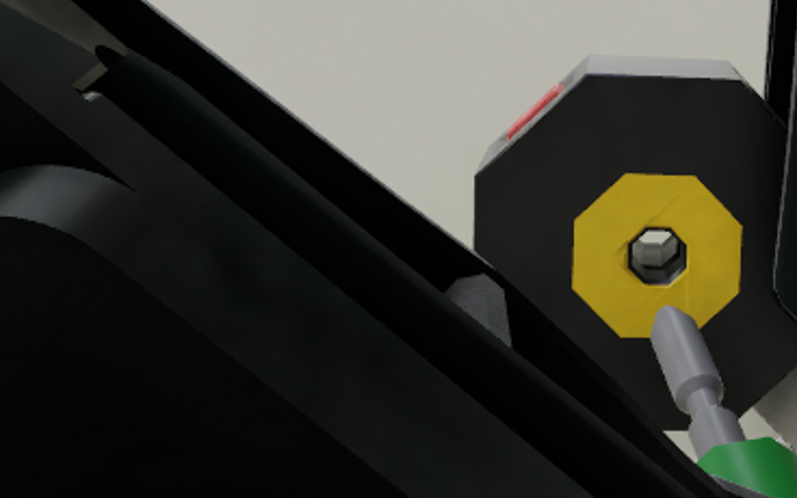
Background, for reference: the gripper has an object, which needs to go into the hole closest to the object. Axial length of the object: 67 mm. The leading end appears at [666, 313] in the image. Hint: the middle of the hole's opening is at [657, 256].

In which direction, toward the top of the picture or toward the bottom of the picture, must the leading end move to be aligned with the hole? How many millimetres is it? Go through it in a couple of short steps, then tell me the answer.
Leading end at [666, 313], hole at [657, 256]
Gap along the axis ≈ 16.2 mm
Pushed straight in, it lands at [662, 286]
Its miss has a component of 30.1 px toward the bottom of the picture
Scale that way ≈ 7.37 px/mm
Offset = 30.1 / 7.37 = 4.1 mm
=> up, 4.1 mm
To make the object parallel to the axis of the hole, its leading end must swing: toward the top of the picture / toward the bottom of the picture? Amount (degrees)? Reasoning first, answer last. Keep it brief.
Leading end at [666, 313]
30 mm back along its center line: [731, 471]
If it were straight, that would be at [675, 375]
The difference has a component of 106.4 px toward the bottom of the picture
At about 8.72 px/mm, that's 106.4 / 8.72 = 12.2 mm
Its tail end leans asin(12.2 / 30) = 24° that way, so its leading end points toward the top of the picture
=> down, 24°
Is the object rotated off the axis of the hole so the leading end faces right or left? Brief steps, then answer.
Leading end at [666, 313]
30 mm back along its center line: [731, 471]
If it were straight, that would be at [675, 375]
The difference has a component of 55.6 px right
At about 9.08 px/mm, that's 55.6 / 9.08 = 6.1 mm
Its tail end leans asin(6.1 / 30) = 12° that way, so its leading end points left
=> left
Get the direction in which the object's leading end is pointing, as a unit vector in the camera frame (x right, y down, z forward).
[-0.33, -0.56, 0.76]
